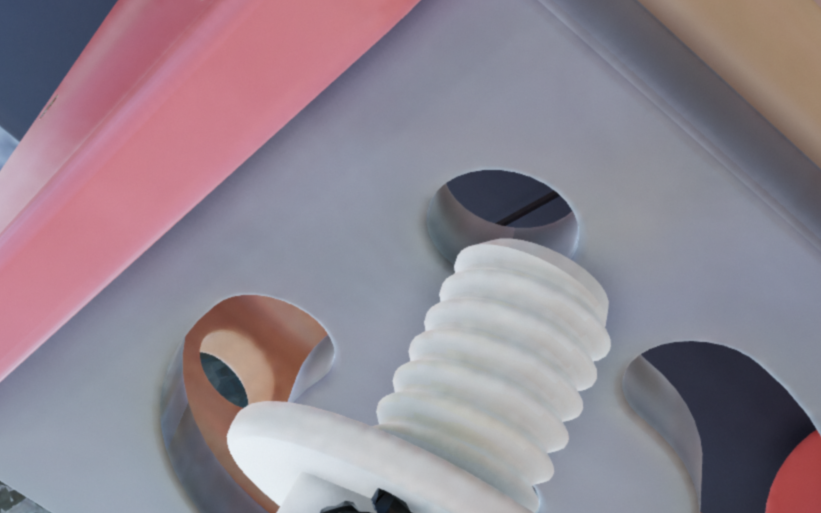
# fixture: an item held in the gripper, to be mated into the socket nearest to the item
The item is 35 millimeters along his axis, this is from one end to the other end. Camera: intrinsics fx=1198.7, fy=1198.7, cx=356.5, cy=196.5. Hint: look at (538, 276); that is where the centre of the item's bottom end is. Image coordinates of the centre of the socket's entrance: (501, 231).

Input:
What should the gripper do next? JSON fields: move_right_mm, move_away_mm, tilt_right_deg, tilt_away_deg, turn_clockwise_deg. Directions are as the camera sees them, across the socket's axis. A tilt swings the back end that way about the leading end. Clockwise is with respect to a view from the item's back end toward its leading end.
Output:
{"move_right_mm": -4.3, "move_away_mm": 9.6, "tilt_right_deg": 13, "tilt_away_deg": -18, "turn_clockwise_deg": 0}

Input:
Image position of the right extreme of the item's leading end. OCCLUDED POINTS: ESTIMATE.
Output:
(612, 309)

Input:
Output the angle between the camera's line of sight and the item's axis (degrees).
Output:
64.6 deg

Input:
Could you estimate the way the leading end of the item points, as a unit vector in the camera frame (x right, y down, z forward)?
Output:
[0.47, -0.78, 0.42]

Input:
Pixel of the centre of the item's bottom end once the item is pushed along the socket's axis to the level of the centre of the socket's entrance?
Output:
(559, 170)

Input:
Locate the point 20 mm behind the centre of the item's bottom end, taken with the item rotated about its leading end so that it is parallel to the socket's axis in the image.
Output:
(502, 464)

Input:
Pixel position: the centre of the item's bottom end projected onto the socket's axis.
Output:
(476, 336)
